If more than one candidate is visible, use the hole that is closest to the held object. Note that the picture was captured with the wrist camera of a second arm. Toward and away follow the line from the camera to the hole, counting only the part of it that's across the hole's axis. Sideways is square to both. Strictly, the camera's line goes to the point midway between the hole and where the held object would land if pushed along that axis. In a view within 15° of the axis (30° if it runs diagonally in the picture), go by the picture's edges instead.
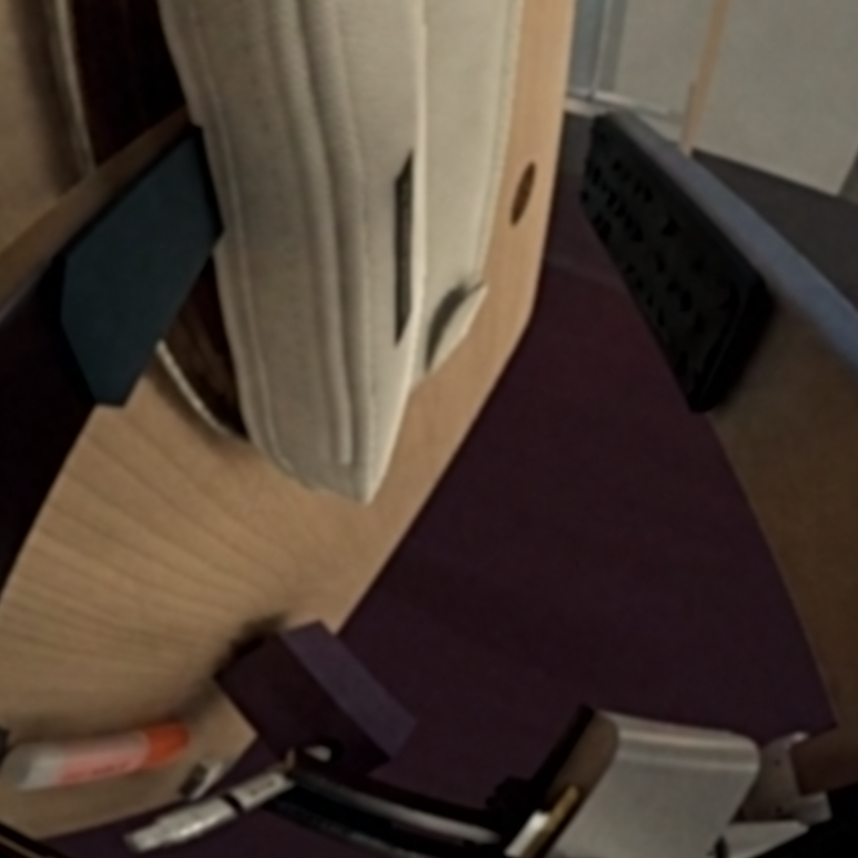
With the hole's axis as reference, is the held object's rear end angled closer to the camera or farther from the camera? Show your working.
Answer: If it were straight, the held object would be seen about 29° from end-on
It's seen about 25° from end-on
Its rear end leans 29 - 25 = 4° closer to the camera, so its leading end points farther from the camera
So: Closer
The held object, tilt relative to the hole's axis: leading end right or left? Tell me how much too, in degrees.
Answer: 5° right
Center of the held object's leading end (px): (327, 750)
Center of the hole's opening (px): (329, 749)
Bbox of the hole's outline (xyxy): [316, 738, 342, 760]
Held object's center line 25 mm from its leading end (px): (307, 762)
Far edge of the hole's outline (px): (321, 757)
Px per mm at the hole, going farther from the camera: 1.7
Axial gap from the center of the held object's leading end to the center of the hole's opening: 1.9 mm
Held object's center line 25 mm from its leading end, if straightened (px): (308, 767)
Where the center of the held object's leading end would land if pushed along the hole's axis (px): (328, 749)
